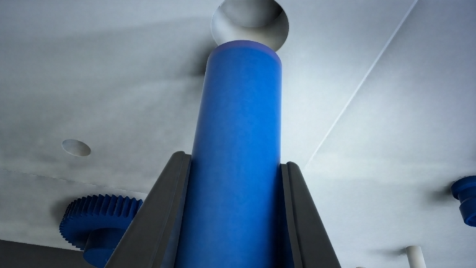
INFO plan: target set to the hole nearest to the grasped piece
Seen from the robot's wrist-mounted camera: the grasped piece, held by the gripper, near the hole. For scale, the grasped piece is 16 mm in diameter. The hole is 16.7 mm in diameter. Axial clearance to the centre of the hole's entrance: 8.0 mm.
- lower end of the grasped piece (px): (244, 66)
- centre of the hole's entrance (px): (249, 29)
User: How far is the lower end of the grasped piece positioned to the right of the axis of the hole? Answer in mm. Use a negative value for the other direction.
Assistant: -1
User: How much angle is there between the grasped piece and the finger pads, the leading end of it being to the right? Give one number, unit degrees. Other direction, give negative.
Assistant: 1
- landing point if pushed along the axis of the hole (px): (246, 44)
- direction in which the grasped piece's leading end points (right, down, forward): [0.08, -0.84, 0.53]
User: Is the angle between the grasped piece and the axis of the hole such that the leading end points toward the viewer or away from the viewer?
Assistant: toward
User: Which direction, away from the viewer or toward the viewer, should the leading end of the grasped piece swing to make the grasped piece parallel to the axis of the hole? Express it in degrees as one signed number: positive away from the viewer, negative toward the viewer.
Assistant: 8
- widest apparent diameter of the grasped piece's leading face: 75 px
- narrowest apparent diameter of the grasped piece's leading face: 52 px
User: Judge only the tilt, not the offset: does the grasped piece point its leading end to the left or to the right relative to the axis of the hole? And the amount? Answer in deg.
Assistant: right, 1 deg
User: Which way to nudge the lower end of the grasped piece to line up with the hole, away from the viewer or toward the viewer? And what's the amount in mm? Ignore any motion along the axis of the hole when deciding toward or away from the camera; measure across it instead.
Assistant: toward, 4 mm
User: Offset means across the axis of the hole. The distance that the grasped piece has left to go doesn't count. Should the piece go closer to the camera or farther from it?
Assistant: Closer
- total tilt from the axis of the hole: 8 deg
